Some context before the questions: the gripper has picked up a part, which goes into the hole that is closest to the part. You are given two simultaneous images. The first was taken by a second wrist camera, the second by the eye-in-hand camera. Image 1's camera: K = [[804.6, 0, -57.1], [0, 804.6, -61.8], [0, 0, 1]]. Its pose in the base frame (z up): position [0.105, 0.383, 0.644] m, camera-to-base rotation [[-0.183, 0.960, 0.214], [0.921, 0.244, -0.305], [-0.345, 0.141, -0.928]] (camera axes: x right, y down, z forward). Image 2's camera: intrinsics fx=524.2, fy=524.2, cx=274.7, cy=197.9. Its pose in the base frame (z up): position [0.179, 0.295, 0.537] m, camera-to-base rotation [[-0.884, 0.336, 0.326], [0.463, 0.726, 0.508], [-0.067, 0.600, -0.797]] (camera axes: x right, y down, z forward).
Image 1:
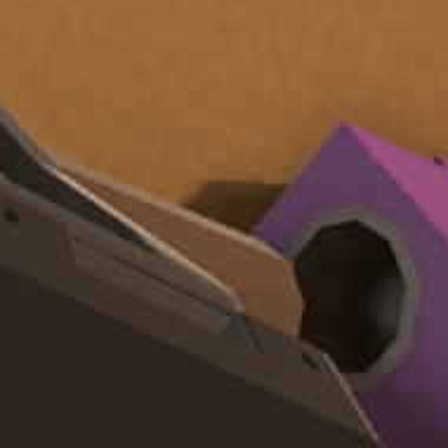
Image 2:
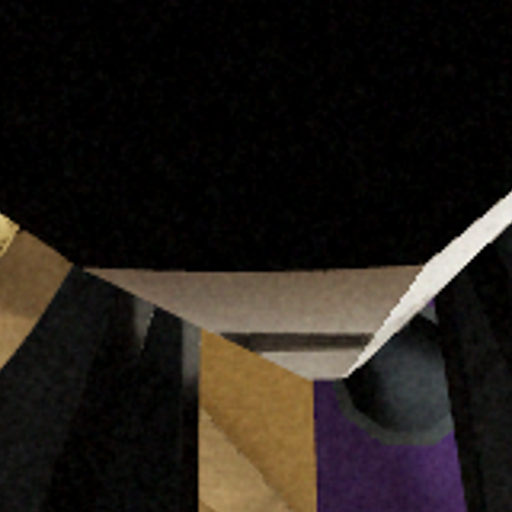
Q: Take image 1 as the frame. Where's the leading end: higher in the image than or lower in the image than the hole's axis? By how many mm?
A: Lower, 12 mm
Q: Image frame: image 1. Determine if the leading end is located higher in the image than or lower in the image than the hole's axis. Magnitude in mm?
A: Lower, 12 mm
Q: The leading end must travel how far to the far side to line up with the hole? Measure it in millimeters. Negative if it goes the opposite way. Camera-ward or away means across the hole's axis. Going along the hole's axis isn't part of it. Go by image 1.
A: -24
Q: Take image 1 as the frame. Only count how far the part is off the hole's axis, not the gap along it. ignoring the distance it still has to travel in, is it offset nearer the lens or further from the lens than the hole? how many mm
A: further from the lens, 24 mm
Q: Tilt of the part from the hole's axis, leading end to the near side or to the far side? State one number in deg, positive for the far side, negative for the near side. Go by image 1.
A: +8.1
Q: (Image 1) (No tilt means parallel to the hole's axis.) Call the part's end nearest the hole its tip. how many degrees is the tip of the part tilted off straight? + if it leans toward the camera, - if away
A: -8.1°
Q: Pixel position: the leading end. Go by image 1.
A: (249, 308)
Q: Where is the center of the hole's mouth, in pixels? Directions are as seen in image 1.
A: (341, 294)
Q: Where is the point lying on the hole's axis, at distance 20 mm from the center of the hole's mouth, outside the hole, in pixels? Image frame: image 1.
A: (277, 267)
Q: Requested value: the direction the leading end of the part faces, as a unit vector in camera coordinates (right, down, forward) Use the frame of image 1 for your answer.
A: [0.84, 0.43, 0.34]
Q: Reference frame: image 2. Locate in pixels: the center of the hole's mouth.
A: (400, 367)
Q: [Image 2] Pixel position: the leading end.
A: (322, 322)
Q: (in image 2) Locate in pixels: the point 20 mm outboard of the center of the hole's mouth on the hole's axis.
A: (403, 355)
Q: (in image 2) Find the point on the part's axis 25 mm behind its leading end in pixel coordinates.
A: (321, 311)
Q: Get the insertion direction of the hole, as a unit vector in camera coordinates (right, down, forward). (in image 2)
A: [0.17, 0.45, 0.87]
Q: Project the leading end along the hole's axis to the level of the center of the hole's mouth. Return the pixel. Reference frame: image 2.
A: (324, 326)
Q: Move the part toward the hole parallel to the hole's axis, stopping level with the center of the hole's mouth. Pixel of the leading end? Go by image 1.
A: (263, 314)
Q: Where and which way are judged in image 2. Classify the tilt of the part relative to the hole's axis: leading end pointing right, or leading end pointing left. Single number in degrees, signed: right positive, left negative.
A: -4.0
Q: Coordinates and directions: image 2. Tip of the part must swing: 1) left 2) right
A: 2
